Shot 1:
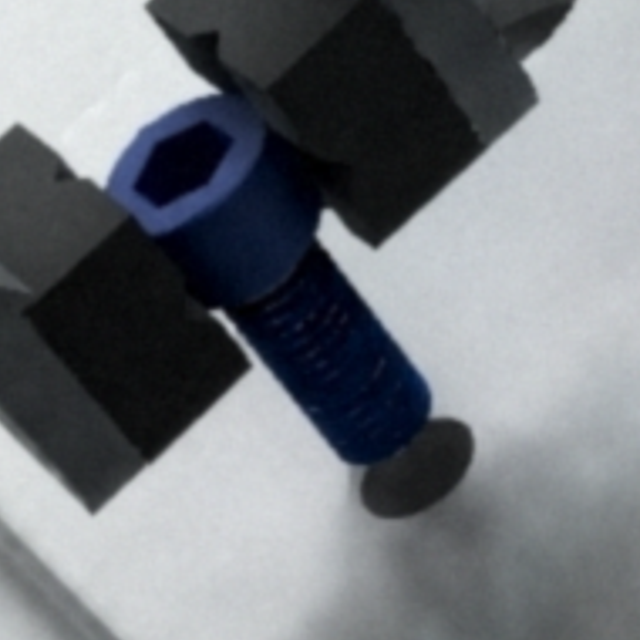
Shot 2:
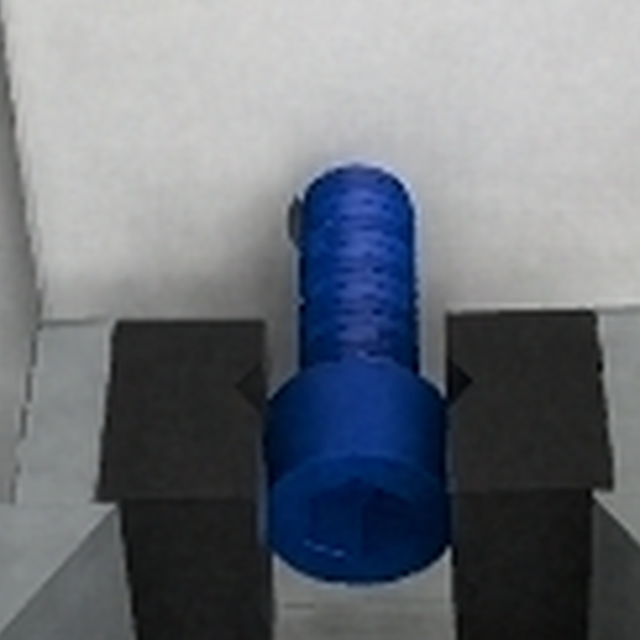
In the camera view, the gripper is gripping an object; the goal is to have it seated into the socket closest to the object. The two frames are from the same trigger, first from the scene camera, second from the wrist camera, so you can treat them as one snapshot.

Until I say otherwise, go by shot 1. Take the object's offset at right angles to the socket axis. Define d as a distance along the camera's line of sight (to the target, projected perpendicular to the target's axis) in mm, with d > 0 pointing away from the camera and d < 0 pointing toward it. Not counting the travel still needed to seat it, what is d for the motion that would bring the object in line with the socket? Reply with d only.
-3.4

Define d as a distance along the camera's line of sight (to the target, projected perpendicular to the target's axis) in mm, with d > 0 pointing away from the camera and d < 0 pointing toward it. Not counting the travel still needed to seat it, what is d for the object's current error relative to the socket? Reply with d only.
3.4

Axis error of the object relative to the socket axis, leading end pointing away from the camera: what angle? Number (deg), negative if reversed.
4

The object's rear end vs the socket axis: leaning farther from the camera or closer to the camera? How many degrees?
Closer, 4 deg
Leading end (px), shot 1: (384, 422)
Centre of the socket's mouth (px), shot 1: (416, 467)
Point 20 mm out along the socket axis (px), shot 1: (268, 278)
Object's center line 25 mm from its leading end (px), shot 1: (206, 194)
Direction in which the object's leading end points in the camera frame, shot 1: [0.53, 0.60, 0.60]
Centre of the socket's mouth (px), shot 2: (349, 224)
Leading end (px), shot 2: (357, 207)
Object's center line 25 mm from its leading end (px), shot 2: (359, 482)
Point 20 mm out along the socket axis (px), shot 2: (352, 419)
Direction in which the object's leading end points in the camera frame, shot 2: [0.02, -0.58, 0.81]
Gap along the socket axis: 2.2 mm
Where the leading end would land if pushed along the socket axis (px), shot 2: (357, 187)
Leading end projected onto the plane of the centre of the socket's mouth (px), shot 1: (400, 443)

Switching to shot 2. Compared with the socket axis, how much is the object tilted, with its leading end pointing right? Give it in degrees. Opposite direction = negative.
0
